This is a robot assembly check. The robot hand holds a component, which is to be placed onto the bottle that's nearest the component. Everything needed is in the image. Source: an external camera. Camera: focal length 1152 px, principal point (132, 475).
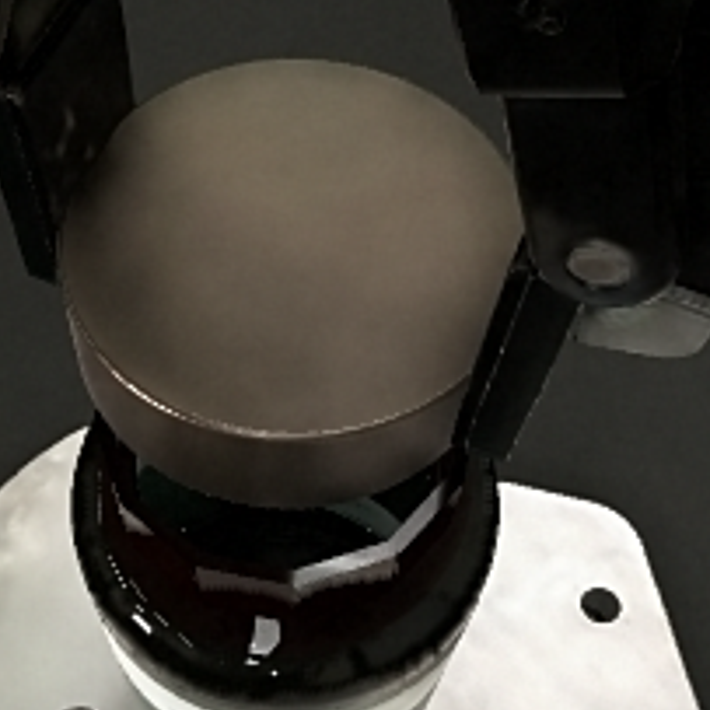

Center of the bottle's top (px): (281, 405)
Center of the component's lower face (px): (284, 317)
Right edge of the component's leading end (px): (500, 321)
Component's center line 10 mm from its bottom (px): (288, 271)
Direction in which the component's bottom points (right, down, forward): [0.07, 0.44, 0.90]
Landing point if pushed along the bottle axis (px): (284, 329)
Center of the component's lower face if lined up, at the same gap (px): (282, 394)
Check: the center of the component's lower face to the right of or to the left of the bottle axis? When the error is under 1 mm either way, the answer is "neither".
neither
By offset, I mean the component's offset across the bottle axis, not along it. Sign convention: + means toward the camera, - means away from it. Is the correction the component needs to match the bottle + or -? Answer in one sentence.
The correction is +.
